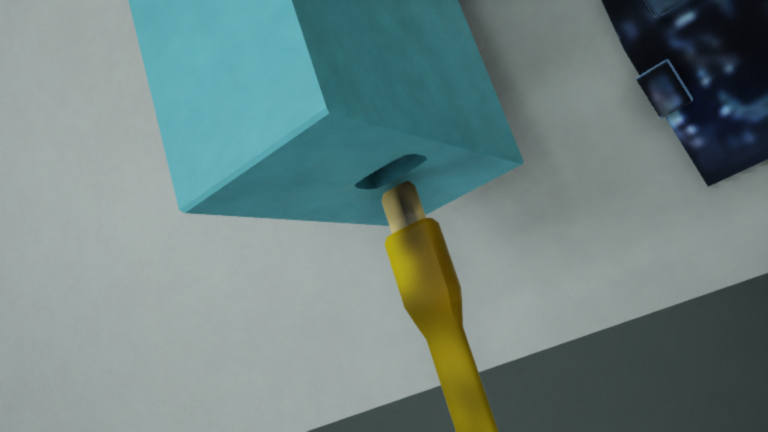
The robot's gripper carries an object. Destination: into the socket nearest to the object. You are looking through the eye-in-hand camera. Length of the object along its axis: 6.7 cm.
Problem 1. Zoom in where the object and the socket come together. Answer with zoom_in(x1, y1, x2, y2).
zoom_in(290, 130, 570, 410)
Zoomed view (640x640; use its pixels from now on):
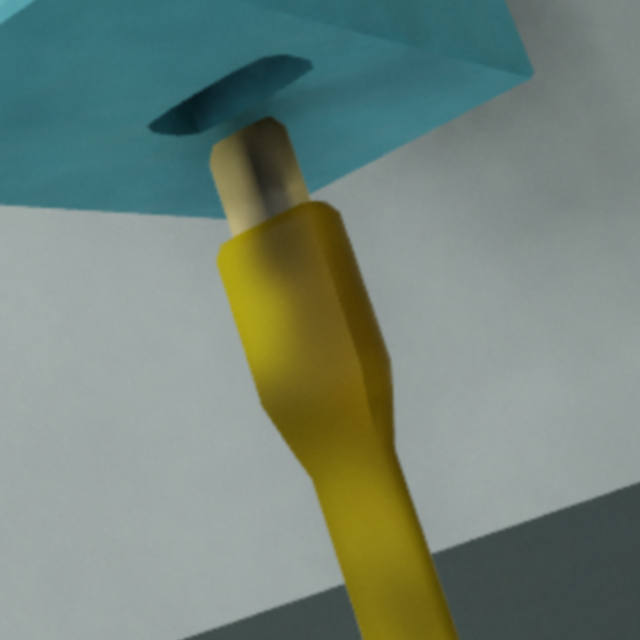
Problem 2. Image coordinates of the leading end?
(243, 132)
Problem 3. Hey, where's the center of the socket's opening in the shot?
(230, 97)
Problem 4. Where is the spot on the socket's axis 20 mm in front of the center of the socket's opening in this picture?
(327, 379)
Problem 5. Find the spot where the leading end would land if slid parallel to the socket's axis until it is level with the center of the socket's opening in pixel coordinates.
(238, 118)
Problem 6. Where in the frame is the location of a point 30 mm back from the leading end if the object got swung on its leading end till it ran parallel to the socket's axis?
(387, 552)
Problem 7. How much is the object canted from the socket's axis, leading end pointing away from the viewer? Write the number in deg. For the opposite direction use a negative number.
0
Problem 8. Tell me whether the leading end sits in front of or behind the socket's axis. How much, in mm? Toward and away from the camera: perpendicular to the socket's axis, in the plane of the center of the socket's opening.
behind, 5 mm
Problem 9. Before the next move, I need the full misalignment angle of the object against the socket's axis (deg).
1°
